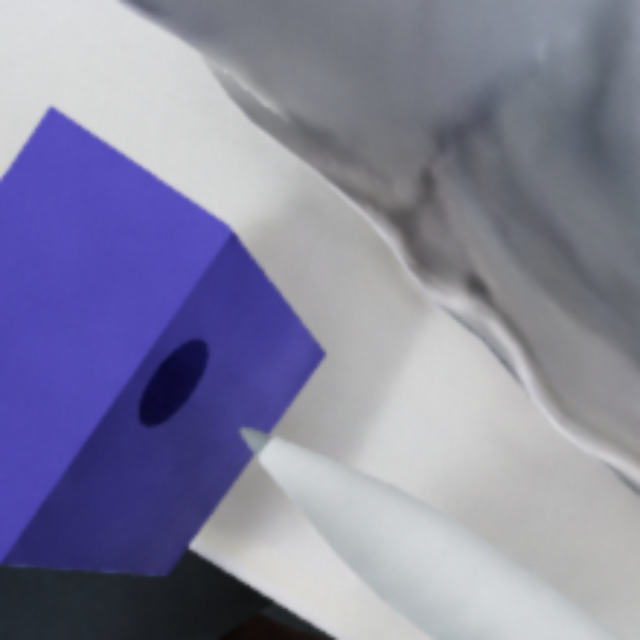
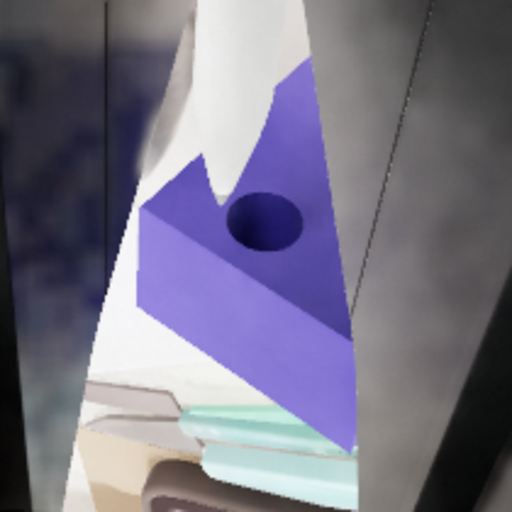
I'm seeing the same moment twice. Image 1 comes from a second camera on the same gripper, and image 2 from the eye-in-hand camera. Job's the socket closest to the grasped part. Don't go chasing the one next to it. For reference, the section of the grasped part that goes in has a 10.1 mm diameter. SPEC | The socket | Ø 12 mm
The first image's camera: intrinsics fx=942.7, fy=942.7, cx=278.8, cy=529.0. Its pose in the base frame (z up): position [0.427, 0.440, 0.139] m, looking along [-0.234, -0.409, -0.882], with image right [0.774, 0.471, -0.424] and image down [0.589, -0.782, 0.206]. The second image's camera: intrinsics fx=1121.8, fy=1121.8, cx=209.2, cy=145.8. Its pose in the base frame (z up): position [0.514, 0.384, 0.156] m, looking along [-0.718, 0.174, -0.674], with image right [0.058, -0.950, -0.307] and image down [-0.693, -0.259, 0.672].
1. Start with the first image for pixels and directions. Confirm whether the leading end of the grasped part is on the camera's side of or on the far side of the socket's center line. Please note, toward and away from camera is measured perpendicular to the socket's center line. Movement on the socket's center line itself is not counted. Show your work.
The first image: leading end at (241, 429), socket at (174, 383)
The second image: leading end at (220, 203), socket at (264, 221)
Let g be the gap along the axis, d the offset away from the first image's camera, and s the offset downward in the first image
s ≈ -0.4 mm
In the first image it looks 8.0 mm out along the axis: 0.91 g + 0.4 d = 8.0
In the second image it looks -6.4 mm across the axis (right is positive): 0.52 d + 0.86 s = -6.4
Solving: g = 13.9 mm, d = -11.6 mm
Answer: Camera's side

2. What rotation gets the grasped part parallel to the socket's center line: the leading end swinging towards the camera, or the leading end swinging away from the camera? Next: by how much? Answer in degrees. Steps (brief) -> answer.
If it were straight, the grasped part would be seen about 71° from end-on
It's seen about 71° from end-on
Its back end leans 71 - 71 = 0°
Answer: 0°

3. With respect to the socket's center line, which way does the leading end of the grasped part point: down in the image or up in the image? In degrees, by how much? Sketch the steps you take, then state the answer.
Leading end at (241, 429)
20 mm back along its center line: (402, 548)
If it were straight, that would be at (402, 548)
The difference has a component of 0.8 px down in the image
At about 10.55 px/mm, that's 0.8 / 10.55 = 0.1 mm
Its back end leans asin(0.1 / 20) = 0° that way
Answer: 0°
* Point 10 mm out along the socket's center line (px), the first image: (240, 432)
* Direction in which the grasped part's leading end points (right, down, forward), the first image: [-0.77, -0.59, 0.23]
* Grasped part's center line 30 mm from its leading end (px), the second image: (237, 40)
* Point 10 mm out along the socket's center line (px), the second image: (271, 177)
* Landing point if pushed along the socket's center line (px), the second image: (214, 265)
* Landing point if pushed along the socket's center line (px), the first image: (138, 353)

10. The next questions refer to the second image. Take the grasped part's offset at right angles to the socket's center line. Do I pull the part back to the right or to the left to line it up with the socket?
right

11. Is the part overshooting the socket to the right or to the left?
left

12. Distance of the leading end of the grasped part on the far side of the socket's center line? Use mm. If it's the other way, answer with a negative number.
-9.8
